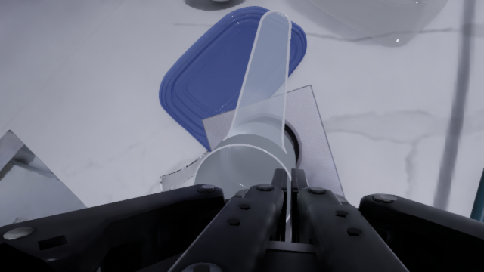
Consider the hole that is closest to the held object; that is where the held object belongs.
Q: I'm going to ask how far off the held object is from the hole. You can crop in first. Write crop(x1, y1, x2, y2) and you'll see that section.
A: crop(200, 80, 350, 230)
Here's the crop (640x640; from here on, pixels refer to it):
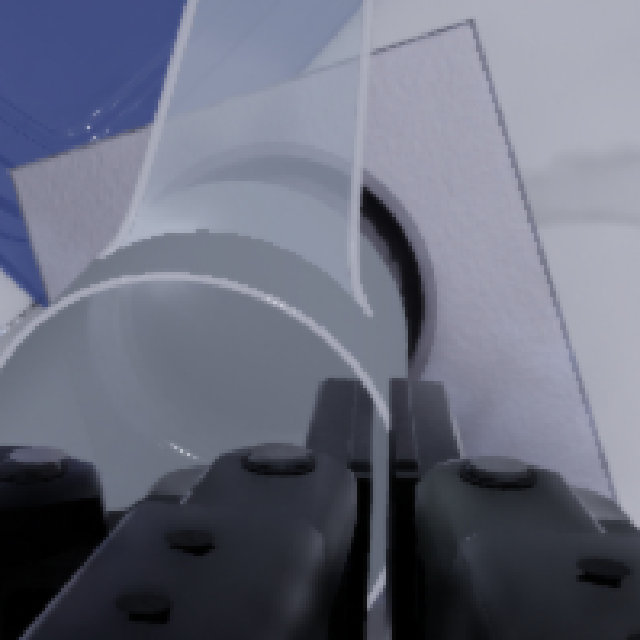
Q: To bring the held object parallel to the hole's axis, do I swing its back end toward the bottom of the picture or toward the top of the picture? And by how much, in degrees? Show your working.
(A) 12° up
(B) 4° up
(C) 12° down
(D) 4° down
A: Leading end at (246, 332)
30 mm back along its center line: (209, 419)
If it were straight, that would be at (208, 366)
The difference has a component of 53.6 px toward the bottom of the picture
At about 8.38 px/mm, that's 53.6 / 8.38 = 6.4 mm
Its back end leans asin(6.4 / 30) = 12° that way, so its leading end points toward the top of the picture
Answer: A
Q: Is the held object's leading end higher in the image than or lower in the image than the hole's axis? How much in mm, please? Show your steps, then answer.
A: Leading end at (246, 332), hole at (273, 304)
Gap along the axis ≈ 22.0 mm
Pushed straight in, it lands at (266, 314)
Its miss has a component of 10.2 px toward the bottom of the picture
Scale that way ≈ 6.31 px/mm
Offset = 10.2 / 6.31 = 1.6 mm
Answer: 1.6 mm lower
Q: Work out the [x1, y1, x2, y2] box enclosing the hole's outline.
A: [130, 155, 423, 450]
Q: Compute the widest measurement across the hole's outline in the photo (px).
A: 297
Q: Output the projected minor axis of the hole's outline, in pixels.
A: 290
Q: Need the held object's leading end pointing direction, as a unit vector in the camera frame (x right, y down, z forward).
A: [0.19, -0.27, 0.94]
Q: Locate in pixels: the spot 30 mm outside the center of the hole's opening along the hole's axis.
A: (245, 329)
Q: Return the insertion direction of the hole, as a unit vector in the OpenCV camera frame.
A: [0.20, -0.06, 0.98]
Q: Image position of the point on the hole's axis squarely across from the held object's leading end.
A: (254, 321)
